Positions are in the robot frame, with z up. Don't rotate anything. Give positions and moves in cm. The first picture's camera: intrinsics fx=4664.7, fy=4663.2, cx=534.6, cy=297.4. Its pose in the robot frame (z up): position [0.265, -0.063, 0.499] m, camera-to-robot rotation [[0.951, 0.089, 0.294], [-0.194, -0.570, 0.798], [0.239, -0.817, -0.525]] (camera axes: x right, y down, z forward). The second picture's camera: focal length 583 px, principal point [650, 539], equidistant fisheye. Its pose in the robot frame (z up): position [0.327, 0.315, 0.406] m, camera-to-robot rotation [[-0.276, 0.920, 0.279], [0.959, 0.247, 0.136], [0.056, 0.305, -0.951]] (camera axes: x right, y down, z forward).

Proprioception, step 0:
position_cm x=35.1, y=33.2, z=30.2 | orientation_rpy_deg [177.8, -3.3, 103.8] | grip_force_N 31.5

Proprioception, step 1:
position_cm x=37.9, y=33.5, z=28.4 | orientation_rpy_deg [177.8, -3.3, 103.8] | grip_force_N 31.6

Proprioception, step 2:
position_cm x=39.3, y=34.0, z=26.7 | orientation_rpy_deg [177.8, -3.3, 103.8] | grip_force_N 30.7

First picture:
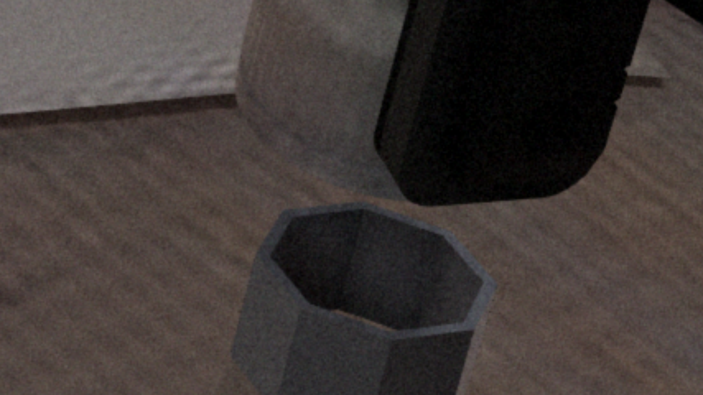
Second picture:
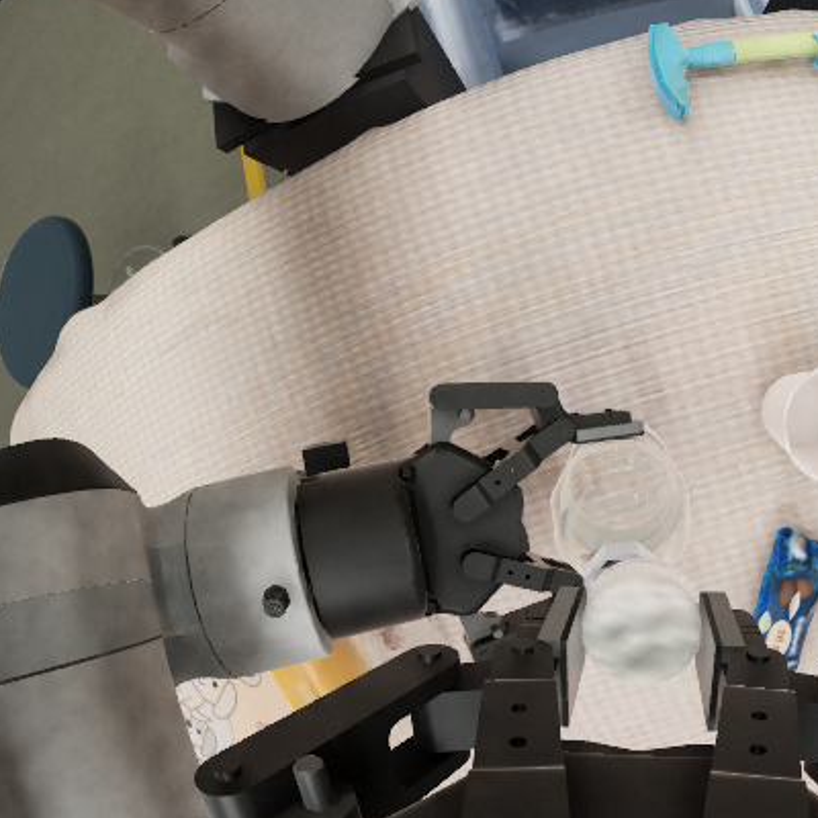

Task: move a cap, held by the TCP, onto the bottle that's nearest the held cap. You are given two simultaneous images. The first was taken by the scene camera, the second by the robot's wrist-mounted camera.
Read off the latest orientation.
[177.8, -3.3, 103.8]

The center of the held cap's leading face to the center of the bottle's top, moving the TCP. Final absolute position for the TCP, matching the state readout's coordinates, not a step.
x=39.6, y=33.6, z=25.0
